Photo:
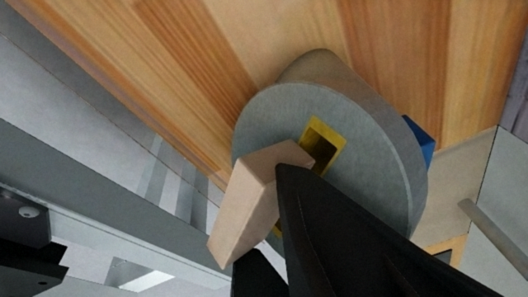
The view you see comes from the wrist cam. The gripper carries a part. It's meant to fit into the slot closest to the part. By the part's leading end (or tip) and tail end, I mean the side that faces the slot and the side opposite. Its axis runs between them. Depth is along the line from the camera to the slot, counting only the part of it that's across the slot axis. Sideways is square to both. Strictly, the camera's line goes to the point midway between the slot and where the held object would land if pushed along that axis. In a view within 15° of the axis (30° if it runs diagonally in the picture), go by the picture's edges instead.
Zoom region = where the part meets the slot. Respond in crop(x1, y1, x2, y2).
crop(170, 60, 360, 250)
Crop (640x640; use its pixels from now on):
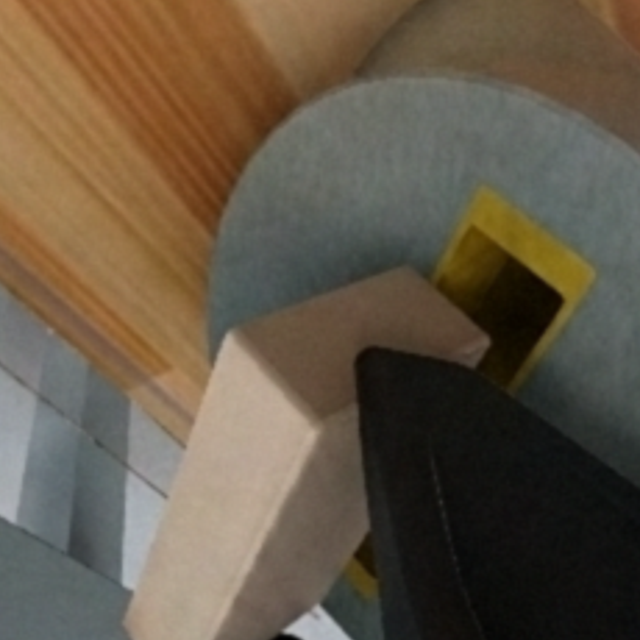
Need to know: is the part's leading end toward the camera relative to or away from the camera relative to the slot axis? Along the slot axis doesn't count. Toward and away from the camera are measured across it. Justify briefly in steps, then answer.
Leading end at [361, 455], slot at [415, 426]
Gap along the axis ≈ 6.6 mm
Pushed straight in, it lands at [391, 438]
Its miss has a component of 26.5 px away from the camera
Scale that way ≈ 4.9 px/mm
Offset = 26.5 / 4.9 = 5.4 mm
Answer: away
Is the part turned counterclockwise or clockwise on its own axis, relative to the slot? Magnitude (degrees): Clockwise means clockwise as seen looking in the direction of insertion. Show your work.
Across its leading end, its midline runs from [328, 419] to [396, 493]
Matched to the slot, that would run from [328, 420] to [396, 493]
So it's rolled about 1° clockwise
Answer: 1° clockwise
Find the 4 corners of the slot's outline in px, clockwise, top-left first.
[470, 221], [568, 300], [374, 581], [314, 511]
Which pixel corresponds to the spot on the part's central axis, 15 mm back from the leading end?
[281, 502]
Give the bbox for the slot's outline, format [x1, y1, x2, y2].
[314, 221, 568, 581]
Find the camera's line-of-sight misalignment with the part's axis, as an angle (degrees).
50
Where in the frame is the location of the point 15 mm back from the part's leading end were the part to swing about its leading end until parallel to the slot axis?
[281, 502]
